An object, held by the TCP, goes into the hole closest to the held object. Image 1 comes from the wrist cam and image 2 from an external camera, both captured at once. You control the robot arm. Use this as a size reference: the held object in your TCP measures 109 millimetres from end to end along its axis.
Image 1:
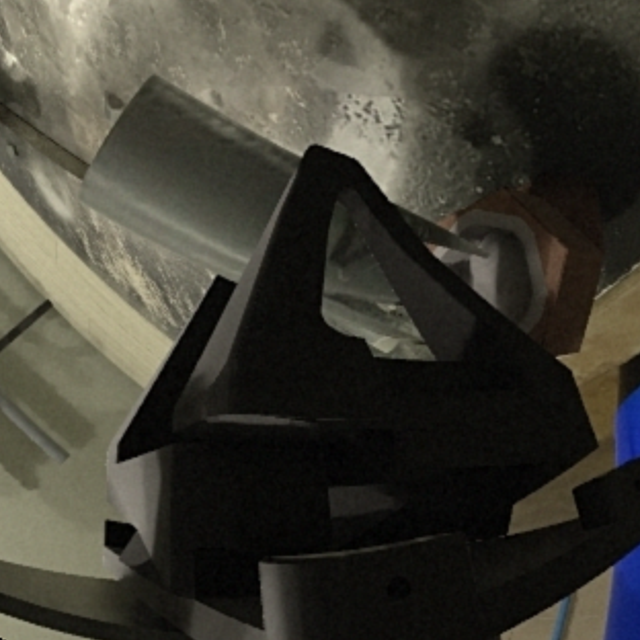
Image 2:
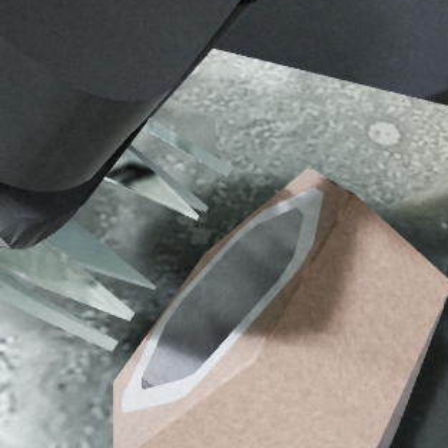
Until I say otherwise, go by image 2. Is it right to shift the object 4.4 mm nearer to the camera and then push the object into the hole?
Not yet. That move goes the wrong way. Swing the object's rear end 9° toward the top of the picture and 12° nearer to the camera, pivoting on its leading end. Shift the object 4.4 mm further from the camera. Then slide it straight in.
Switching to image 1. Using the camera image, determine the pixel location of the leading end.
[452, 296]
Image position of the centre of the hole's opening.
[479, 285]
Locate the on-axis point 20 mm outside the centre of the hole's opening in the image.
[437, 281]
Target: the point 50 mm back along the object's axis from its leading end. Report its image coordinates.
[313, 241]
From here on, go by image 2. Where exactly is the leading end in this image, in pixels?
[176, 260]
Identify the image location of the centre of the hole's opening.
[223, 295]
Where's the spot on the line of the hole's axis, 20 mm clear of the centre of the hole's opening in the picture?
[136, 228]
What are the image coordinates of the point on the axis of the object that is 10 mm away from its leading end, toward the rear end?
[124, 232]
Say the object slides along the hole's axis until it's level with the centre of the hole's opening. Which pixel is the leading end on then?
[227, 299]
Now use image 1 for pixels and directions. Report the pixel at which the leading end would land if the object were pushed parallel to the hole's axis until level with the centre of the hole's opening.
[477, 297]
